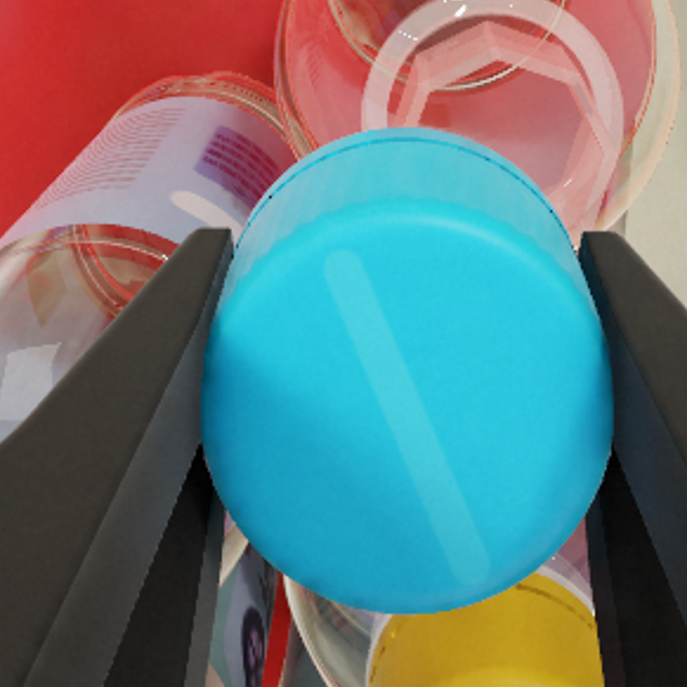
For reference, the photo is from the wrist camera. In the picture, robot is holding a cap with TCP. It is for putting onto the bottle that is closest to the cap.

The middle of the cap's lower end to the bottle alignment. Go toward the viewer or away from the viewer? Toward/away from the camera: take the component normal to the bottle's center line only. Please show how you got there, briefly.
Leading end at x=404, y=304, bottle at x=504, y=159
Gap along the axis ≈ 31.7 mm
Pushed straight on, it lands at x=403, y=195
Its miss has a component of 21.0 px away from the viewer
Scale that way ≈ 9.35 px/mm
Offset = 21.0 / 9.35 = 2.2 mm
Answer: Toward
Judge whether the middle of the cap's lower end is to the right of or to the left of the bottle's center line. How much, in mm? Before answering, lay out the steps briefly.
Leading end at x=404, y=304, bottle at x=504, y=159
Gap along the axis ≈ 31.7 mm
Pushed straight on, it lands at x=403, y=195
Its miss has a component of 104.4 px to the left
Scale that way ≈ 9.39 px/mm
Offset = 104.4 / 9.39 = 11.1 mm
Answer: 11.1 mm left
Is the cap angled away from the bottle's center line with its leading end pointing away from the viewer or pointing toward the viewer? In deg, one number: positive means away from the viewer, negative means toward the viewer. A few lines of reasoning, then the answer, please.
If it were straight, the cap would be seen about 20° from end-on
It's seen about 20° from end-on
Its back end leans 20 - 20 = 0°
Answer: 0
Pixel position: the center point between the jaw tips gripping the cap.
x=405, y=288
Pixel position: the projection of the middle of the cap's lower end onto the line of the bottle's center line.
x=533, y=259
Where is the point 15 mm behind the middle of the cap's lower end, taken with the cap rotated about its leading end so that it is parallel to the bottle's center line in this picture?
x=404, y=382
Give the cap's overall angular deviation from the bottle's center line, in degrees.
0
